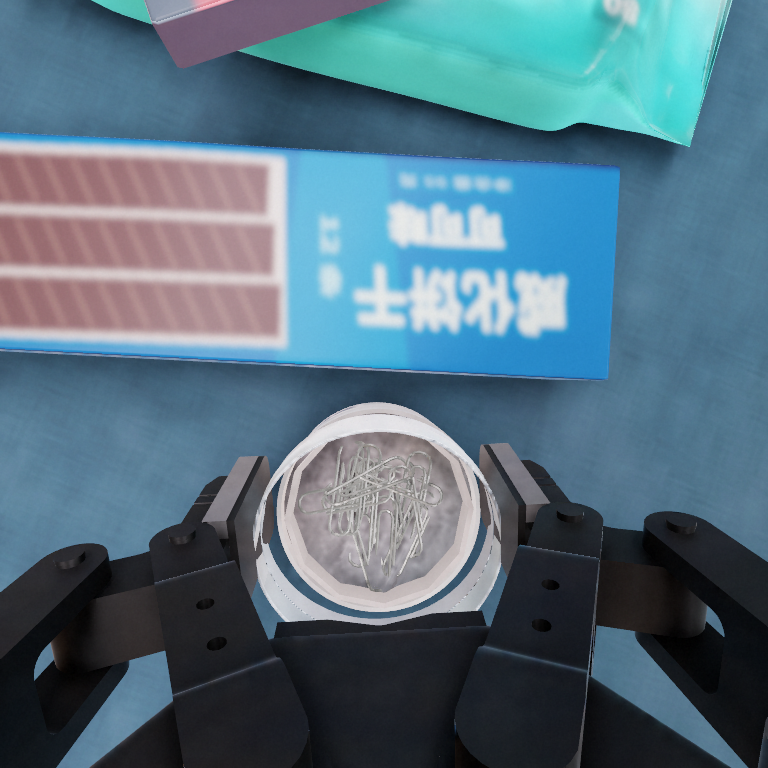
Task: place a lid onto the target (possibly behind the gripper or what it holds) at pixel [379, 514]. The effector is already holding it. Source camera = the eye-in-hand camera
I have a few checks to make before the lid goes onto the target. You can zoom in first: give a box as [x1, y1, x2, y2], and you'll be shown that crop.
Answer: [210, 370, 560, 720]
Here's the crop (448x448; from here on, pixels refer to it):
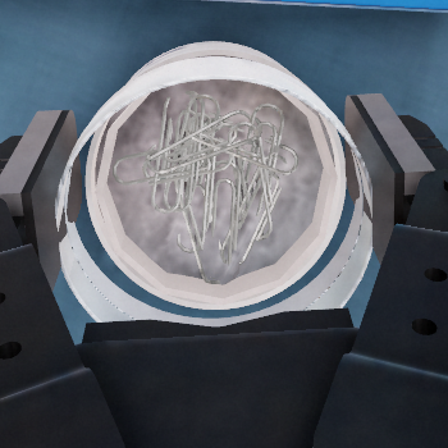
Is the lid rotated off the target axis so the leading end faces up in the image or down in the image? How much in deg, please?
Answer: up, 13°
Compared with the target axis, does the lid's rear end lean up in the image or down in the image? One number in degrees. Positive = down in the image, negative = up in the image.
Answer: 13
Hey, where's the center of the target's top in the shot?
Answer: (217, 184)
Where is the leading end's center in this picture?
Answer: (214, 193)
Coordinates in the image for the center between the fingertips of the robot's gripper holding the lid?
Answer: (212, 149)
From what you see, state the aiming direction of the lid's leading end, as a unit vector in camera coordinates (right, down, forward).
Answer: [-0.04, -0.24, 0.97]
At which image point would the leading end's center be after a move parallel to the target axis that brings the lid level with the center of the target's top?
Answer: (213, 184)
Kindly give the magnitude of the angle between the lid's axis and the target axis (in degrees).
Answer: 13°
